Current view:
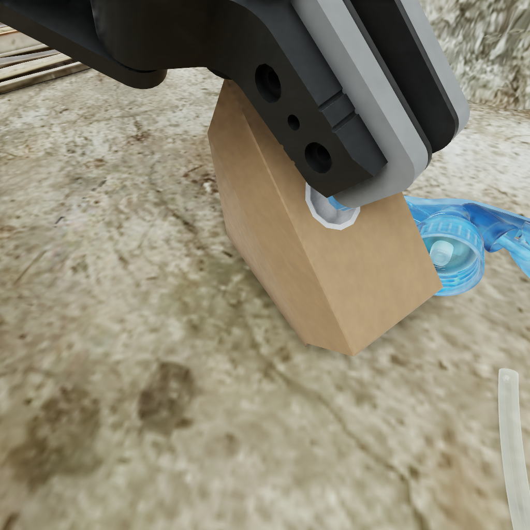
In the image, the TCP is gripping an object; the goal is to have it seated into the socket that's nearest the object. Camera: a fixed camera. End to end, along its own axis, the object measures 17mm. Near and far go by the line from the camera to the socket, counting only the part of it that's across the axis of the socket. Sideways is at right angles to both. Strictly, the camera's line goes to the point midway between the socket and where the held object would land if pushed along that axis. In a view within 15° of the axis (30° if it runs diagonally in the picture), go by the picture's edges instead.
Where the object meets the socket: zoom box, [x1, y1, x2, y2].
[260, 130, 380, 250]
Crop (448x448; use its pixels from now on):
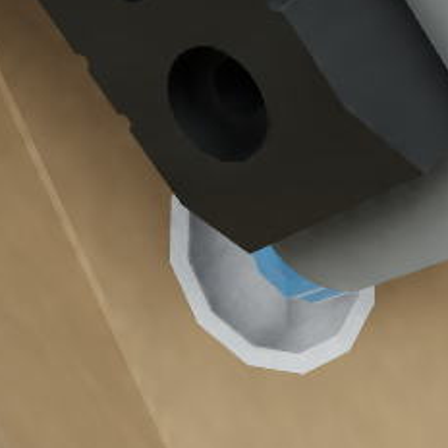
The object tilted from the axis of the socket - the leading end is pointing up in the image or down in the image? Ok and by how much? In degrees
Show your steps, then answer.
Leading end at x=300, y=234
10 mm back along its center line: x=392, y=194
If it were straight, that would be at x=387, y=184
The difference has a component of 11.1 px down in the image
At about 14.12 px/mm, that's 11.1 / 14.12 = 0.8 mm
Its rear end leans asin(0.8 / 10) = 5° that way, so its leading end points up in the image
So: 5° up
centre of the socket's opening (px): x=276, y=251
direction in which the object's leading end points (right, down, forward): [-0.40, 0.05, 0.91]
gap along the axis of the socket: 3.3 mm
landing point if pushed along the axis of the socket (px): x=275, y=248
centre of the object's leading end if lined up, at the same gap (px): x=301, y=237
